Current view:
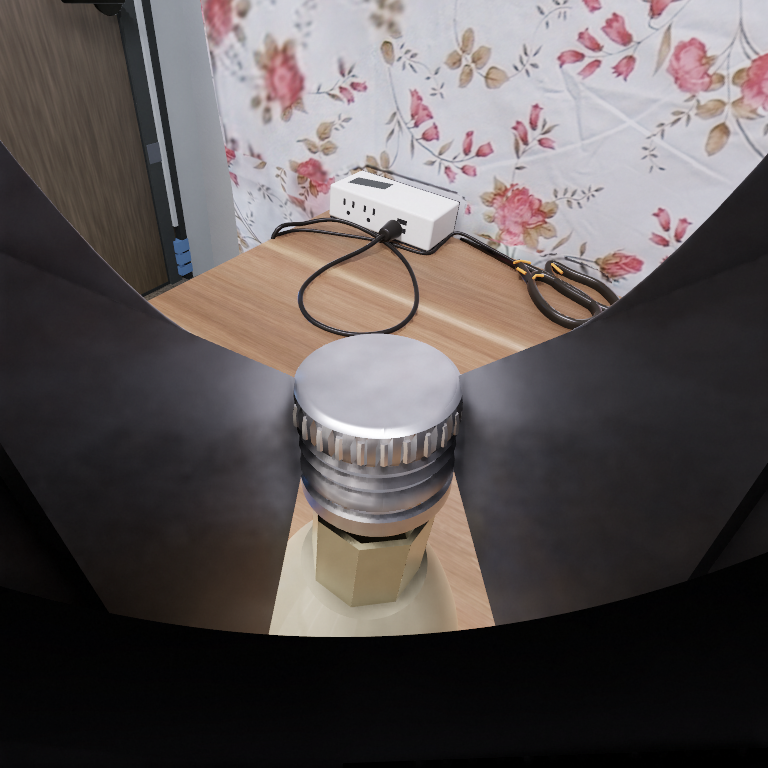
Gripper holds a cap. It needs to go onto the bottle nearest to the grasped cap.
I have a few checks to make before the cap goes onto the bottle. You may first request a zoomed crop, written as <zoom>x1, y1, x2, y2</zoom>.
<zoom>170, 320, 500, 650</zoom>
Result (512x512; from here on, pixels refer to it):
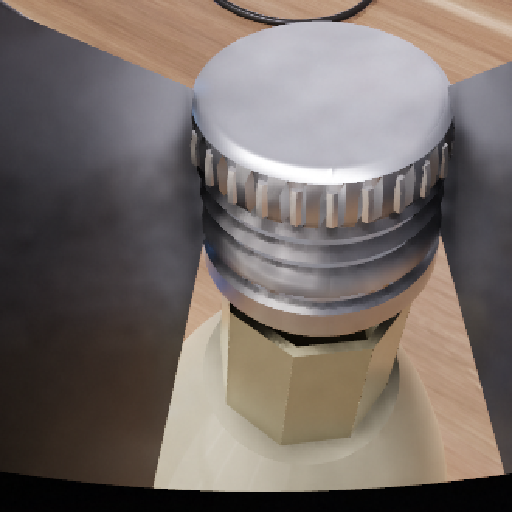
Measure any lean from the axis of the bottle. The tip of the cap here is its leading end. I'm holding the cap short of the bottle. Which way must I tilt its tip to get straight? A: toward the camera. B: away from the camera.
B
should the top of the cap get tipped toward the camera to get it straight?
yes
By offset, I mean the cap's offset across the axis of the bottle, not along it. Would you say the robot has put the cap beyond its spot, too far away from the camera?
Yes
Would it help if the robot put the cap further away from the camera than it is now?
No
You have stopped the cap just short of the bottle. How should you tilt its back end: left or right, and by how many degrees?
Right, 6°
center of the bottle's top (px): x=317, y=271
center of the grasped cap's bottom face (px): x=320, y=244
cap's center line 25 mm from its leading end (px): x=322, y=109
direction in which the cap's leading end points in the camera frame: [-0.02, 0.79, 0.62]
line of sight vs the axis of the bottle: 37 degrees
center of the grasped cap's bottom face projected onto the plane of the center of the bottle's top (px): x=319, y=252
